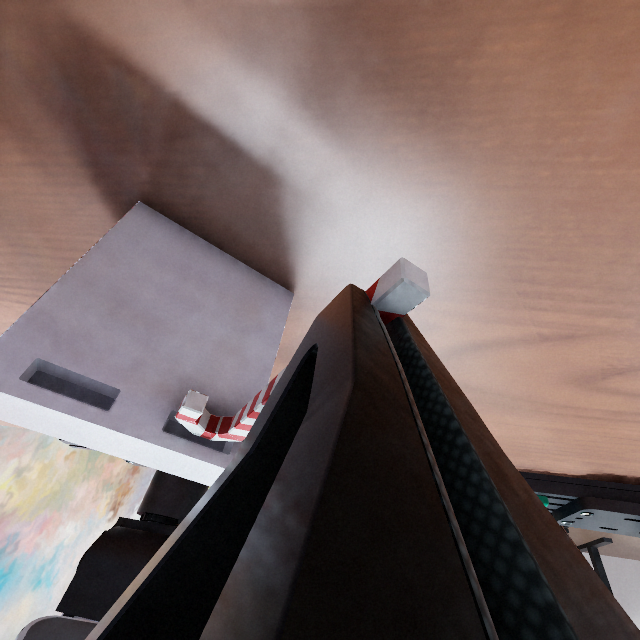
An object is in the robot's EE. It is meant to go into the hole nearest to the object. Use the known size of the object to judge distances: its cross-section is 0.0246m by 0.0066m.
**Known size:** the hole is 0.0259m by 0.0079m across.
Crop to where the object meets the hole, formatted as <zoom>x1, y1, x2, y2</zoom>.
<zoom>140, 270, 410, 540</zoom>
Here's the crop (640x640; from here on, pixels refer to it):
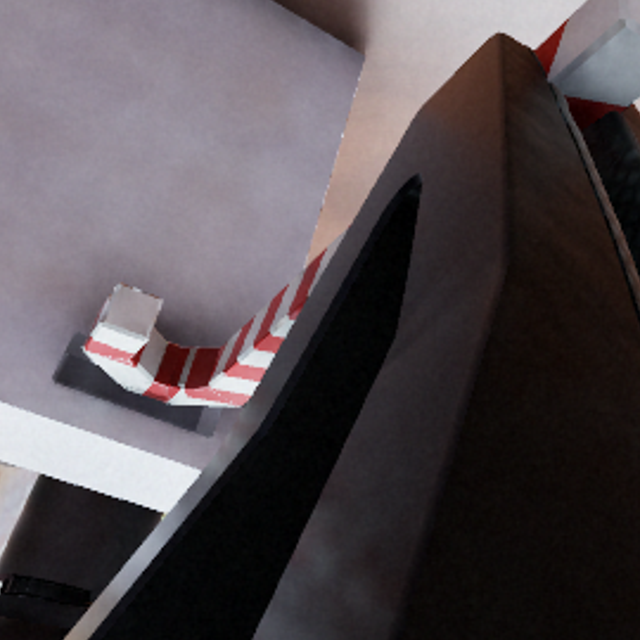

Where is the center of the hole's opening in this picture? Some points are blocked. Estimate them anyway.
(144, 385)

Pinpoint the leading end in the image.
(154, 376)

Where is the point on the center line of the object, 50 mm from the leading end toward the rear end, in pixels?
(287, 238)

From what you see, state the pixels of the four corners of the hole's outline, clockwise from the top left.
(74, 330), (228, 390), (212, 439), (50, 380)

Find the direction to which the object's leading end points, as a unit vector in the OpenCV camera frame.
[-0.53, 0.53, 0.66]

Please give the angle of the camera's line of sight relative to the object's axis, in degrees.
23°

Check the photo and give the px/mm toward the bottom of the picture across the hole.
6.7

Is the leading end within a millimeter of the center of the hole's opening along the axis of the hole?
yes

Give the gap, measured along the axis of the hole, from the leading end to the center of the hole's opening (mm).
1.0 mm

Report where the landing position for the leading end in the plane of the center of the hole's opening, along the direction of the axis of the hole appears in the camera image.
(152, 378)

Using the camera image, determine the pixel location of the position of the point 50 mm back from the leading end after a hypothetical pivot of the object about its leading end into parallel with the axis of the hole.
(303, 264)

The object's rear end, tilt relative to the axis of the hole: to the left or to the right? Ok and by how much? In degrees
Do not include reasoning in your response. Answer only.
left, 3°

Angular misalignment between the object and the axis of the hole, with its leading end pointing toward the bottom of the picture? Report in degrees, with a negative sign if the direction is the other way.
3

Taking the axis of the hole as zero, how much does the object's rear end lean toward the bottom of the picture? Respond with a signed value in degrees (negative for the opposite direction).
-3

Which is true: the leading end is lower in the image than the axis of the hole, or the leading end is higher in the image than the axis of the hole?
higher

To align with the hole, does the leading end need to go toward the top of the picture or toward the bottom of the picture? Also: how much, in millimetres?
down, 1.3 mm
